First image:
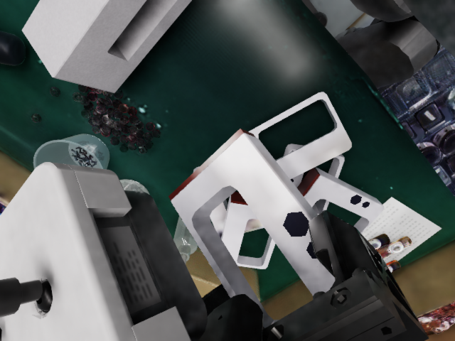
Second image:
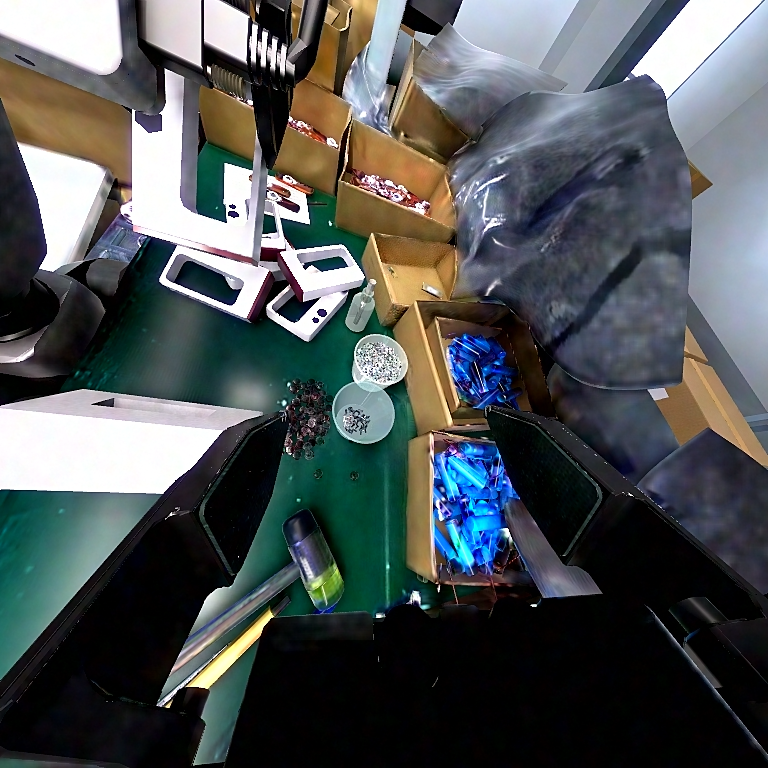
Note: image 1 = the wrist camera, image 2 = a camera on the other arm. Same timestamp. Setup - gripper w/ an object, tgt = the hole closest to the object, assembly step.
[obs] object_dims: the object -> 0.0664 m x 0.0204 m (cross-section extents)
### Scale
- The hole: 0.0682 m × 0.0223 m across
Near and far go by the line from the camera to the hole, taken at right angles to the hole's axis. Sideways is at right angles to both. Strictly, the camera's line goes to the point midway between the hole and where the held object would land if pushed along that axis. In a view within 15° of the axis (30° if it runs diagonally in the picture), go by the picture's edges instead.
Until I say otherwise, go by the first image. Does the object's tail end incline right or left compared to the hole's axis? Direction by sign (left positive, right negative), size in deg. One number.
1

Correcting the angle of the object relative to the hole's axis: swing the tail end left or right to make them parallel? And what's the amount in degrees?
right, 1°

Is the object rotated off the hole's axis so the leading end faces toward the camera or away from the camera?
away

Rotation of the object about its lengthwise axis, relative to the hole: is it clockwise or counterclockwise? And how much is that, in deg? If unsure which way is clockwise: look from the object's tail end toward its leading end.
0°

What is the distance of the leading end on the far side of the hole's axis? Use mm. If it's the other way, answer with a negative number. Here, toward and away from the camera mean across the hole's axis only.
-8

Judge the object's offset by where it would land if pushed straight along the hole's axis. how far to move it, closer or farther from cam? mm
farther, 8 mm
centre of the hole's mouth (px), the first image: (144, 22)
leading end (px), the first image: (210, 165)
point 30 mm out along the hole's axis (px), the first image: (166, 51)
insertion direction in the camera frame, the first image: [-0.59, -0.79, 0.17]
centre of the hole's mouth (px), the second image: (160, 407)
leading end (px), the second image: (202, 251)
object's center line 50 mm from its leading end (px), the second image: (205, 166)
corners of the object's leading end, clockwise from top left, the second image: (133, 231), (251, 263), (257, 267), (152, 238)
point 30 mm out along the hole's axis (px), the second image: (165, 369)
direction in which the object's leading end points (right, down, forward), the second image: [-0.23, 0.94, 0.26]
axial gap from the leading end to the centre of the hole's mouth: 119 mm
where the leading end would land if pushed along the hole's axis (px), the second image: (180, 416)
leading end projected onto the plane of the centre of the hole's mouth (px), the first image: (114, 34)
